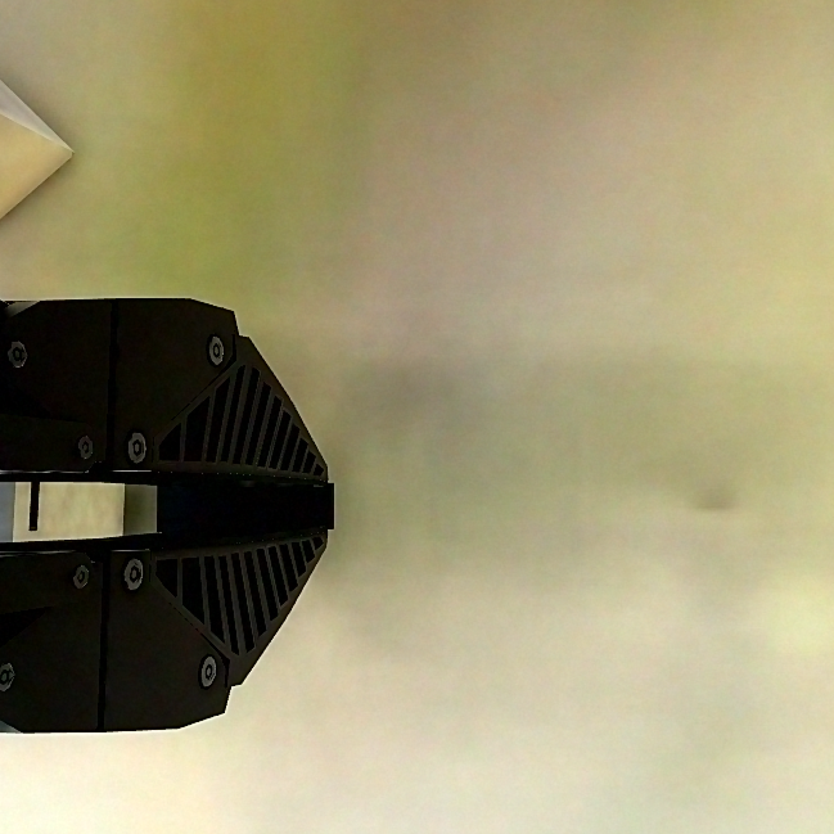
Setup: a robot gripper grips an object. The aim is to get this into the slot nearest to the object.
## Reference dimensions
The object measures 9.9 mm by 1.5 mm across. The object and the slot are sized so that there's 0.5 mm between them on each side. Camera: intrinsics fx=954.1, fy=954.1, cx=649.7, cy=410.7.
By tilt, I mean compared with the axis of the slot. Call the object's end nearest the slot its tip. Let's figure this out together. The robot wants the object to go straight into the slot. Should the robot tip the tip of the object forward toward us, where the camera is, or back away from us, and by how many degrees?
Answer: Forward toward us, 3 degrees.

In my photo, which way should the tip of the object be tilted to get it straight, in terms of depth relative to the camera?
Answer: Toward the camera

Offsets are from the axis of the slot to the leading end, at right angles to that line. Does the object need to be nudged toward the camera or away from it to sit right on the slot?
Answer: Toward it

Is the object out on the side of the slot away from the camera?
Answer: Yes

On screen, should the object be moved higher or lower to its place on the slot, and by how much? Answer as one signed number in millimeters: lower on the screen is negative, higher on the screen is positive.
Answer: +2 mm
